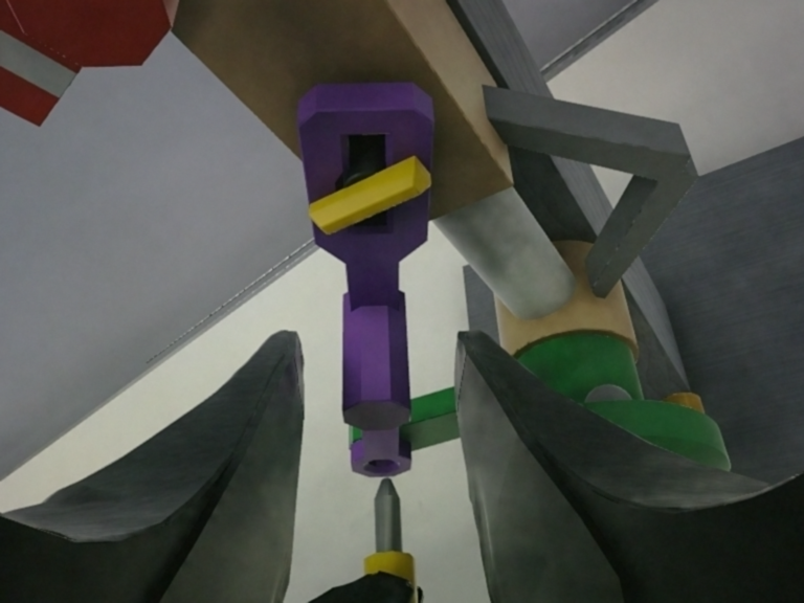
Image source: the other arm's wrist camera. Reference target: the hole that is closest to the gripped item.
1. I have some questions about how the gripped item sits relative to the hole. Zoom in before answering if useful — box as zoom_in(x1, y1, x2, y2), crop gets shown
zoom_in(270, 420, 440, 590)
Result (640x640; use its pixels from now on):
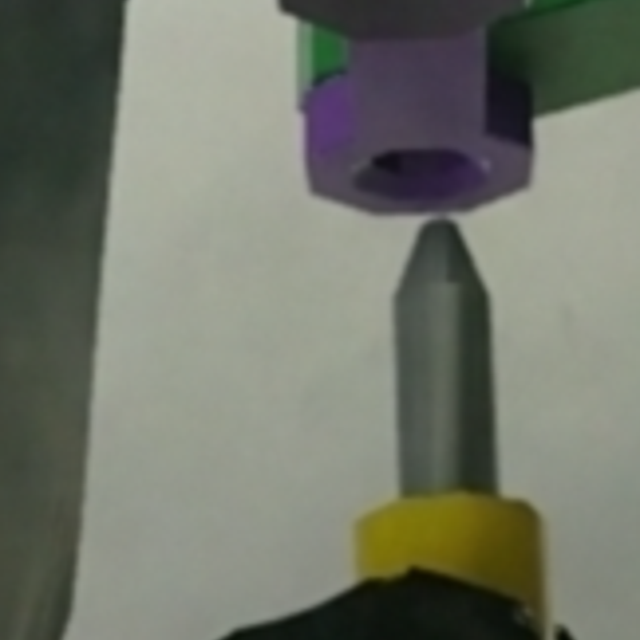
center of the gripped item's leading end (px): (439, 221)
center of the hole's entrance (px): (420, 173)
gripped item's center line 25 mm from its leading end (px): (452, 560)
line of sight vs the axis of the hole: 68 degrees
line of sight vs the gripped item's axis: 70 degrees
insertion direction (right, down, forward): [-0.05, -0.82, 0.57]
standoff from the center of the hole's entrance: 5.4 mm
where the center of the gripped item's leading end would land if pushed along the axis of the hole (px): (436, 155)
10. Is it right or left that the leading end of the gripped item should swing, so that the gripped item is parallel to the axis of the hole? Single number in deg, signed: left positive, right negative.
0
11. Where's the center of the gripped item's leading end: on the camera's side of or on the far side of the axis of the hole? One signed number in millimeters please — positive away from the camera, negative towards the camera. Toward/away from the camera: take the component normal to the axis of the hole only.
-3.7
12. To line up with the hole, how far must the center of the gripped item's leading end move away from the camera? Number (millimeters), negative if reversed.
3.7
